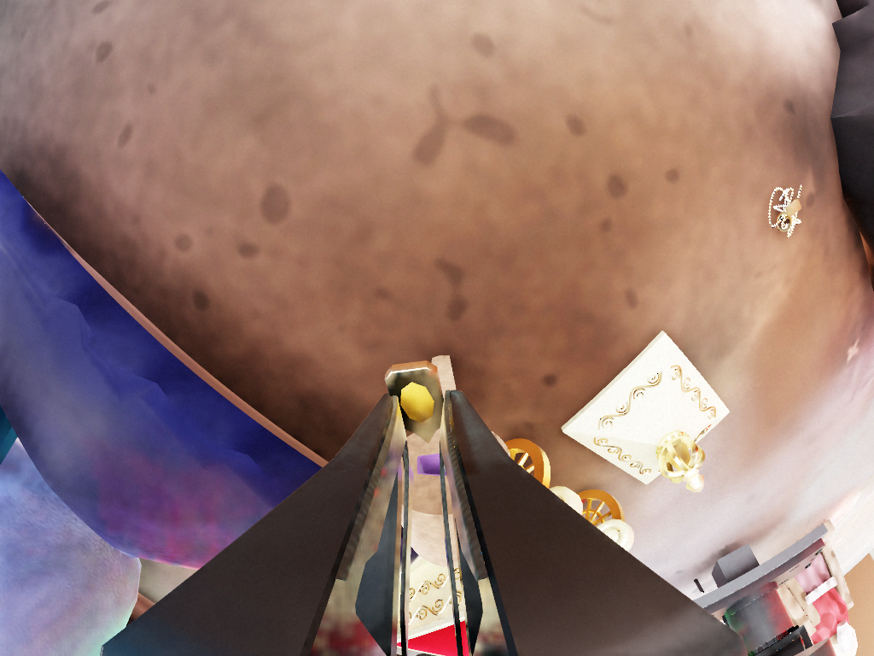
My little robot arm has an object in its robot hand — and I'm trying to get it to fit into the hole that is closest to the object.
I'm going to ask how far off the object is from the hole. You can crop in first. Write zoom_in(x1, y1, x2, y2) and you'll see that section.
zoom_in(260, 300, 560, 600)
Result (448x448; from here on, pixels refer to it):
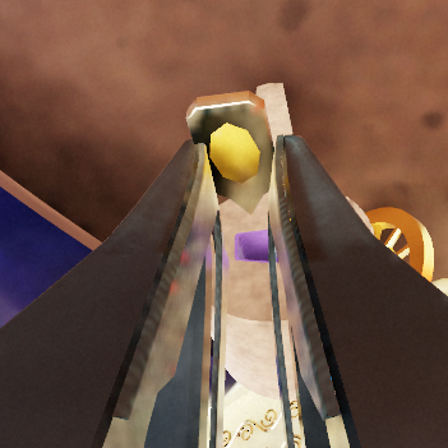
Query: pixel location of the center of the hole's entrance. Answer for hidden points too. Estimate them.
[278, 244]
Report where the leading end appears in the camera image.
[251, 211]
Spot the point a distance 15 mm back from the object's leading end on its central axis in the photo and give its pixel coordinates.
[235, 148]
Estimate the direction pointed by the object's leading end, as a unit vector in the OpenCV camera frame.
[0.16, 0.84, 0.51]
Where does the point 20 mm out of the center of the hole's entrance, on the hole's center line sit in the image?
[263, 177]
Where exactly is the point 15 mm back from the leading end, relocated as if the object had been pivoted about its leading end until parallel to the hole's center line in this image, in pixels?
[235, 144]
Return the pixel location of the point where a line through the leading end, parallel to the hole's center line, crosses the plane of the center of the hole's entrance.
[272, 291]
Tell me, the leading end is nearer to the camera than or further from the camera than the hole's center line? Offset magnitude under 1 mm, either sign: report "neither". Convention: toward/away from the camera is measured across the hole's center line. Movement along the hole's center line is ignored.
nearer
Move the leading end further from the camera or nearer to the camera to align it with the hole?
further
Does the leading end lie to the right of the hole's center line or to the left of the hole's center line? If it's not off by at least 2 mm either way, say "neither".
left
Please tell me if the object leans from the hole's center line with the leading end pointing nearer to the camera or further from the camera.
further
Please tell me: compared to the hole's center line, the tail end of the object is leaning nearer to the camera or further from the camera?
nearer
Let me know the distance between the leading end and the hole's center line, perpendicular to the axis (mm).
12.8
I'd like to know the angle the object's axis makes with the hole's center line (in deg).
3
